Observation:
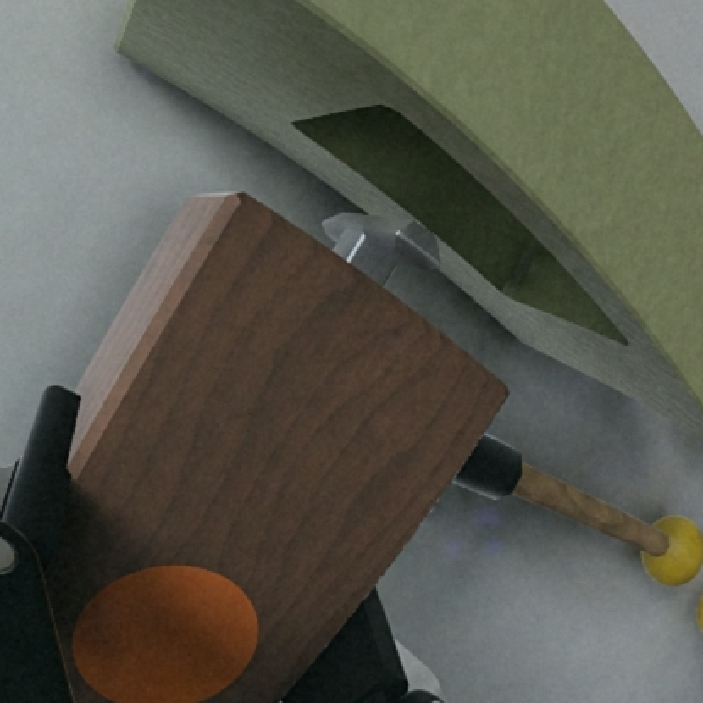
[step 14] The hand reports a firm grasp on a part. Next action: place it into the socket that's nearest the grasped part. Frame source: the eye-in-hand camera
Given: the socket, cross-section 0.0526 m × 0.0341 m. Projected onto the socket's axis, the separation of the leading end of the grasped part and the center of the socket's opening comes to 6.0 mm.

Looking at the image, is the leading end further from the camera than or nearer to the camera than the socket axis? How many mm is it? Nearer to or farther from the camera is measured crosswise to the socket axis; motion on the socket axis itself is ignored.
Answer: 3.1 mm further

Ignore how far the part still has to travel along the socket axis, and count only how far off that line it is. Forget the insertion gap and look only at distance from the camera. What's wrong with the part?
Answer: Too far from the camera.
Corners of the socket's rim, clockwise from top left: x=287, y=122, x=388, y=103, x=634, y=349, x=505, y=297

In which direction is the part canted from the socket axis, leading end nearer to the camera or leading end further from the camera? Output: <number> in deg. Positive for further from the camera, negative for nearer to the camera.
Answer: 1
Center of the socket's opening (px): x=465, y=224

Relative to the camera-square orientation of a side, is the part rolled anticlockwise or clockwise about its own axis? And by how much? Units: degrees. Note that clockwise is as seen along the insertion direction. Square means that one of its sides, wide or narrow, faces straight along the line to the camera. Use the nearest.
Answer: 24 degrees clockwise
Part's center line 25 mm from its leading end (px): x=300, y=359

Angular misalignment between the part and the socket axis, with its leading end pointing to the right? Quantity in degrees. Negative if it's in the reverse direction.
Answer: 0

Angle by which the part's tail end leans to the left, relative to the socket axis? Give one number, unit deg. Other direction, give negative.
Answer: 0

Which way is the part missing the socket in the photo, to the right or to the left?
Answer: It's missing it to the left.
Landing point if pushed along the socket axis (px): x=405, y=191
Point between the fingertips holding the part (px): x=183, y=491
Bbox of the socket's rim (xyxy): [287, 103, 634, 349]
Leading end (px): x=386, y=223
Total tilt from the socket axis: 1 degree
